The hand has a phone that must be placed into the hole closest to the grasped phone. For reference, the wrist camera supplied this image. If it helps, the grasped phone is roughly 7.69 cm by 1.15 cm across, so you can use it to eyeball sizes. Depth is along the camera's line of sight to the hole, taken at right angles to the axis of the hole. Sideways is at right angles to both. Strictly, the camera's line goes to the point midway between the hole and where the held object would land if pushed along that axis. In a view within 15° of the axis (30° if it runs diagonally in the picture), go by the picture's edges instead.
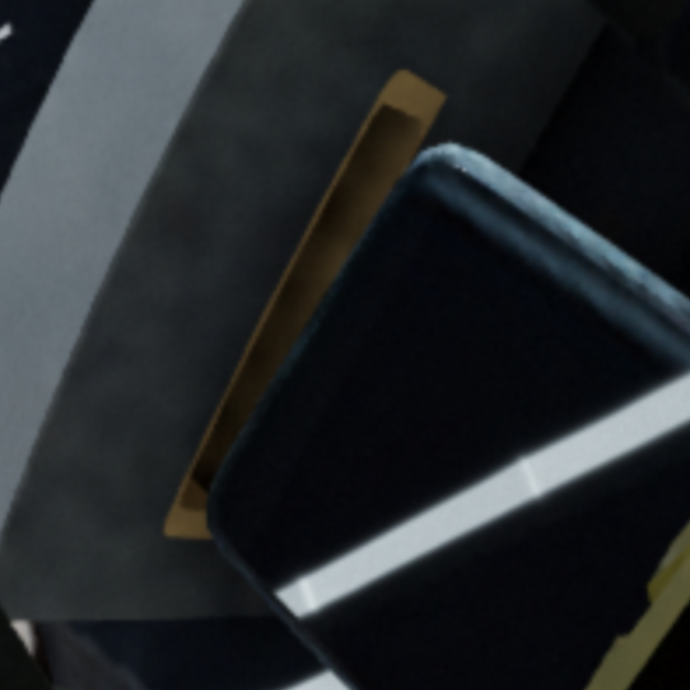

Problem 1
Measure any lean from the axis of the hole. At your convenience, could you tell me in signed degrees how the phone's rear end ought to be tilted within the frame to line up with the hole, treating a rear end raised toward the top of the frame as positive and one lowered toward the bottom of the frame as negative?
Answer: +3.4°
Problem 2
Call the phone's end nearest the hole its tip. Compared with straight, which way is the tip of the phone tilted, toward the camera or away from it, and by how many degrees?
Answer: Toward the camera, 4.5°
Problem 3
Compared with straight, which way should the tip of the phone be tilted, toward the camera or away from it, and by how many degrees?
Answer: Away from the camera, 4.5°
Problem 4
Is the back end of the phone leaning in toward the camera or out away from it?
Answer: away
